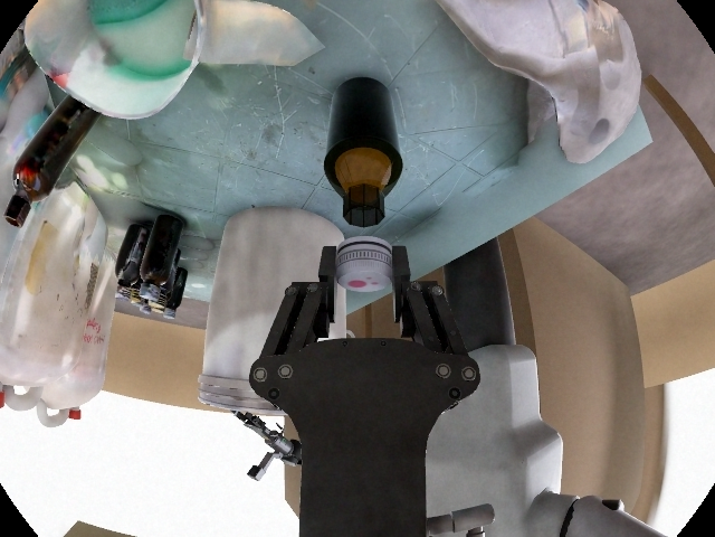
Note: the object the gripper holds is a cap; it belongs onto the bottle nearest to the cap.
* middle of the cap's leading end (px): [364, 250]
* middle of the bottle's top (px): [363, 216]
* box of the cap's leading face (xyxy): [337, 235, 391, 262]
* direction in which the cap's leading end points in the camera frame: [0.01, -0.90, 0.43]
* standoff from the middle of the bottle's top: 20.5 mm
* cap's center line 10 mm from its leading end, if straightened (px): [364, 267]
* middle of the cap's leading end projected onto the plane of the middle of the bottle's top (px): [364, 218]
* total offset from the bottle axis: 1.7 mm
